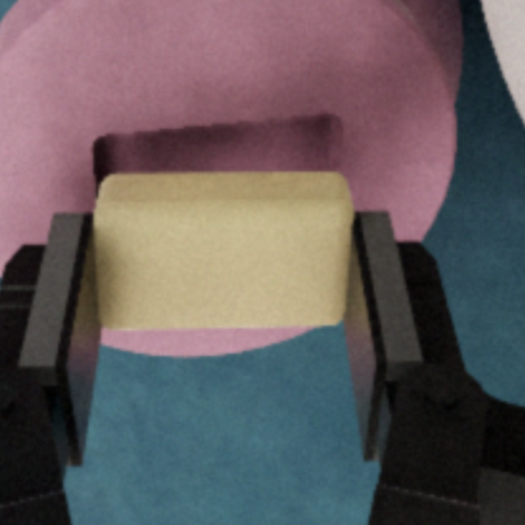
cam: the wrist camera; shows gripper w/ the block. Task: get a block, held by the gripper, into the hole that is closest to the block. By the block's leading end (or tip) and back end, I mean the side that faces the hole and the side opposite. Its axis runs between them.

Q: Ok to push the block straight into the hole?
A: Not yet. Tilt the block's back end 6° right and 12° away from the camera, pivoting on its leading end. Move the block 1.2 mm right and 2.7 mm toward the camera. Then guide it straight in.
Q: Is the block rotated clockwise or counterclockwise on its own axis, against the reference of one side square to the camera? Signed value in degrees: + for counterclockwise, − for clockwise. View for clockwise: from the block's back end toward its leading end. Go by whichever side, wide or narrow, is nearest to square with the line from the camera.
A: 1
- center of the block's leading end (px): [223, 228]
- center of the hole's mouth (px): [219, 185]
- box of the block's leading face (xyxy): [98, 167, 344, 287]
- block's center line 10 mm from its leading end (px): [223, 257]
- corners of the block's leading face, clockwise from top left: [98, 170], [344, 167], [338, 283], [108, 287]
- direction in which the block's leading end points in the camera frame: [-0.05, -0.48, 0.88]
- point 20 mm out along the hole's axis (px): [236, 255]
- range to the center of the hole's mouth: 18.2 cm
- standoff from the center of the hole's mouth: 9.0 mm
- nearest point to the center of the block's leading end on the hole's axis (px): [226, 215]
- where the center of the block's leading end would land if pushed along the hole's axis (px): [216, 198]
